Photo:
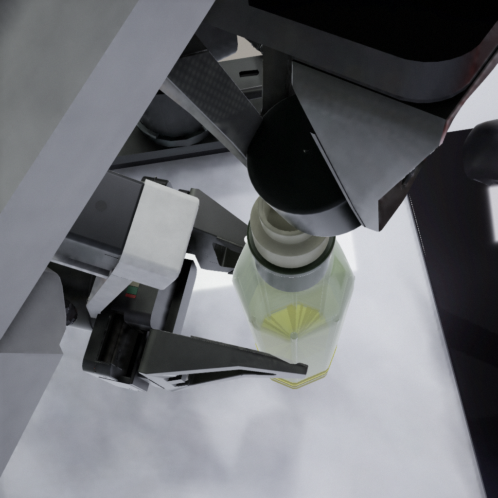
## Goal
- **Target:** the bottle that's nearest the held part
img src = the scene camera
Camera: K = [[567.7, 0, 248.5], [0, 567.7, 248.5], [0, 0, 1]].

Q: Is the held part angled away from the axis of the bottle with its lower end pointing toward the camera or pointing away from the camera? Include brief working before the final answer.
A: Lower end at (329, 181)
20 mm back along its center line: (309, 152)
If it were straight, that would be at (334, 141)
The difference has a component of 10.2 px toward the camera
At about 3.79 px/mm, that's 10.2 / 3.79 = 2.7 mm
Its tail end leans asin(2.7 / 20) = 8° that way, so its lower end points away from the camera
=> away

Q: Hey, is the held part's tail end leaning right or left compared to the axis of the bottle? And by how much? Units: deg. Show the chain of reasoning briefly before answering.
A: Lower end at (329, 181)
20 mm back along its center line: (309, 152)
If it were straight, that would be at (334, 141)
The difference has a component of 23.8 px left
At about 4.37 px/mm, that's 23.8 / 4.37 = 5.4 mm
Its tail end leans asin(5.4 / 20) = 16° that way, so its lower end points right
=> left, 16 degrees

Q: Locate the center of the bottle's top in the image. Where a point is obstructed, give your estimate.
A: (290, 205)

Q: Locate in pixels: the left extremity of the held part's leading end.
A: (274, 184)

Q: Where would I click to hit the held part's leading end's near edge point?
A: (328, 237)

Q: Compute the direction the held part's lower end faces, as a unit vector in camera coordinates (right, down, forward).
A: [0.35, 0.22, 0.91]

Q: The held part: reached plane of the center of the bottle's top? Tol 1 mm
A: no

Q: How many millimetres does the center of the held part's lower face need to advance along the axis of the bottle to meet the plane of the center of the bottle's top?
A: 15.4 mm

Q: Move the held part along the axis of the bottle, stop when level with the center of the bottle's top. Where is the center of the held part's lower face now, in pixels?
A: (325, 206)
